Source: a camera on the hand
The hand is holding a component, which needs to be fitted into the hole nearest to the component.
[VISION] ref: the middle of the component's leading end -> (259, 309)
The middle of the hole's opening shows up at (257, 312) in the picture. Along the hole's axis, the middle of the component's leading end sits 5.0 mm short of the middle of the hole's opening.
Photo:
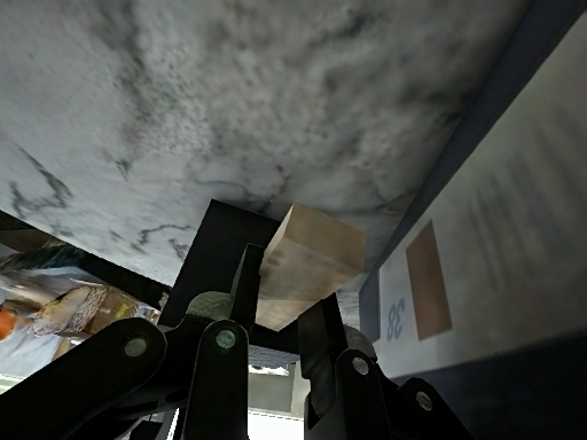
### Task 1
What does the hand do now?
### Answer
Roll the component 8° counterclockwise, as seen from its rear end. Then slide it straight in.
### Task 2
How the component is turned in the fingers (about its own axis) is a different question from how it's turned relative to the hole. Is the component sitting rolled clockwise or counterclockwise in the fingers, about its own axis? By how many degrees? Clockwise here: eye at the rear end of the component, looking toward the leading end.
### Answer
Clockwise, 8°
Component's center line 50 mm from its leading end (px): (296, 269)
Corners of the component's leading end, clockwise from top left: (242, 287), (285, 305), (278, 332), (231, 314)
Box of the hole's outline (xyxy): [226, 290, 284, 336]
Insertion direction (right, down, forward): [-0.37, 0.55, 0.75]
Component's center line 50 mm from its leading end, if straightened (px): (296, 269)
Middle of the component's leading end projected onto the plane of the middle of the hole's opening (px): (257, 312)
